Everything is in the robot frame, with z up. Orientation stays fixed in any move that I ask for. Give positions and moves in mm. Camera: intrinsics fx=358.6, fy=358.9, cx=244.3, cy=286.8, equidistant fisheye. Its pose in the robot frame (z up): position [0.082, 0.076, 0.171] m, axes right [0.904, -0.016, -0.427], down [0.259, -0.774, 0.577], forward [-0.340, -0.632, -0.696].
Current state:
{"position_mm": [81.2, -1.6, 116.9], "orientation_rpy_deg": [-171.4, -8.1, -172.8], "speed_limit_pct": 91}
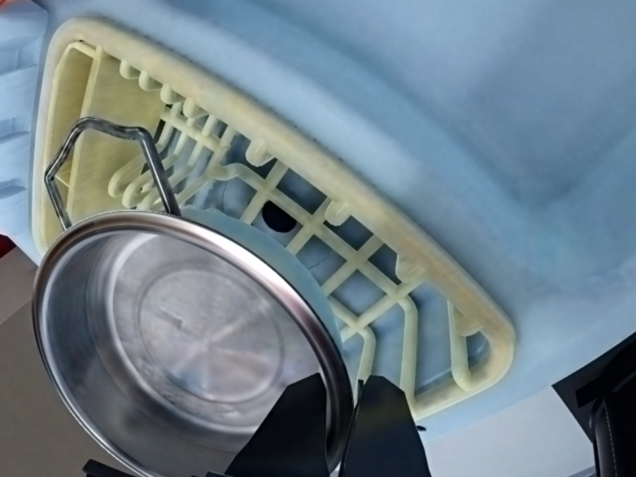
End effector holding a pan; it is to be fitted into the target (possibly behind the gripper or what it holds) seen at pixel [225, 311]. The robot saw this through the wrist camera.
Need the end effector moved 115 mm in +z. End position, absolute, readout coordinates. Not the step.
[81.2, -1.6, 231.9]
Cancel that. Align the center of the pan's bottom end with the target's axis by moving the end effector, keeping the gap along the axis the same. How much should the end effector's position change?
[-0.4, 0.8, 0.0]
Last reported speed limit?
91%
